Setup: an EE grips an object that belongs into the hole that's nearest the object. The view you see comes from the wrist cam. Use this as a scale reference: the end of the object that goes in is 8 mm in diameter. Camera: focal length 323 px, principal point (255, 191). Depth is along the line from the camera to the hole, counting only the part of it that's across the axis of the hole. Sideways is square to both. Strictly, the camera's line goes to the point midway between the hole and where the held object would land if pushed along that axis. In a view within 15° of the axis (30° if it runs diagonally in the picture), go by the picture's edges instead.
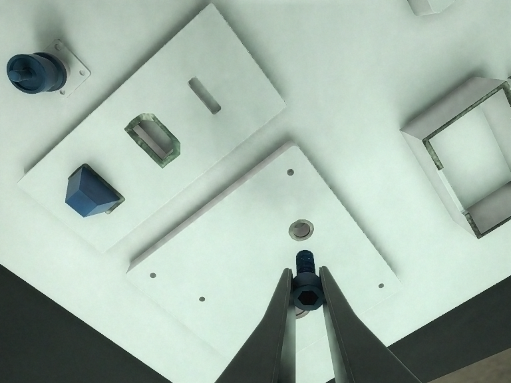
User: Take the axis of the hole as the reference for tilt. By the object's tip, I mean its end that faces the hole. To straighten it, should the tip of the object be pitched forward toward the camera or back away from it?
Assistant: The tip should be pitched forward toward the camera.
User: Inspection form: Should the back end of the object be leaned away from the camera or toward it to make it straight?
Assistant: The back end should be leaned 6° away from the camera.
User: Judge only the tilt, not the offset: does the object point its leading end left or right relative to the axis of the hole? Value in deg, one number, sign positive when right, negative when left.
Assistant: 9
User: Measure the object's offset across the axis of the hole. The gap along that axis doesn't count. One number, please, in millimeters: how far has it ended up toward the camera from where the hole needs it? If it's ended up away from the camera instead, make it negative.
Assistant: -1 mm
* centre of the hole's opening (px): (301, 230)
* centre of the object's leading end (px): (304, 256)
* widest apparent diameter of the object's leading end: 18 px
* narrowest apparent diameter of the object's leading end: 15 px
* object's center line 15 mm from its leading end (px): (306, 276)
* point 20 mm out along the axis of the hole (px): (310, 252)
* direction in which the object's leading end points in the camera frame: [0.10, -0.37, 0.93]
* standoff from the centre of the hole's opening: 20 mm
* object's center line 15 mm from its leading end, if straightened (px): (312, 277)
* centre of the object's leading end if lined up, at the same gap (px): (310, 252)
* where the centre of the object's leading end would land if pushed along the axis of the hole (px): (296, 234)
